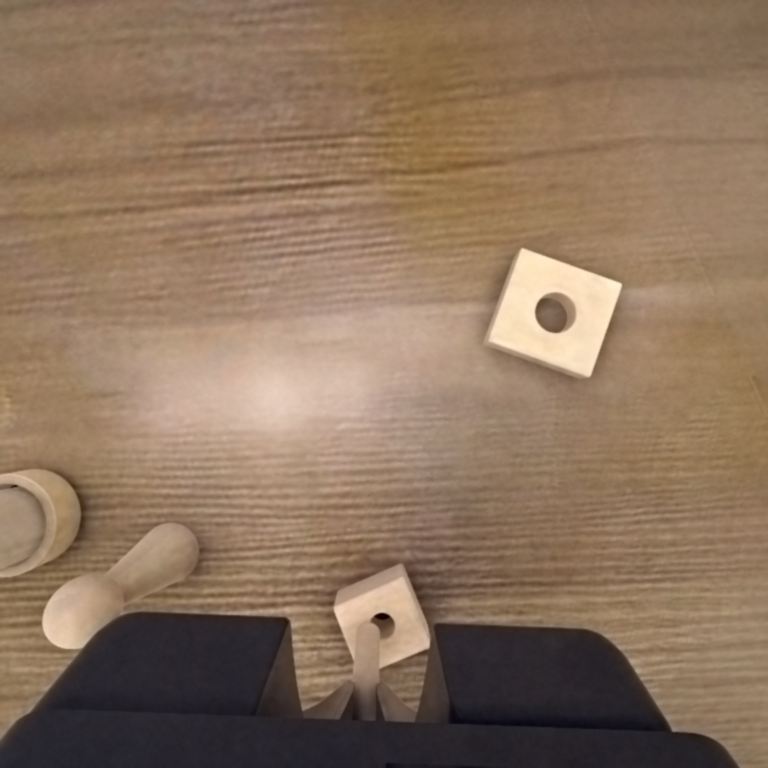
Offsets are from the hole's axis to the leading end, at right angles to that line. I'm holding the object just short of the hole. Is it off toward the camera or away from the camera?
It's off toward the camera.

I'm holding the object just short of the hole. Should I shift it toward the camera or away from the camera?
I should shift it away from the camera.

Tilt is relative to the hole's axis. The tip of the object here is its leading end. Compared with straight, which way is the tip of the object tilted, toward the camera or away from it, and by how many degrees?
Toward the camera, 18°

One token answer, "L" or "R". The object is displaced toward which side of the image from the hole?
L

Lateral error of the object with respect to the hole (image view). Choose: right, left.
Left

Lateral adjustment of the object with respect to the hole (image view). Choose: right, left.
Right
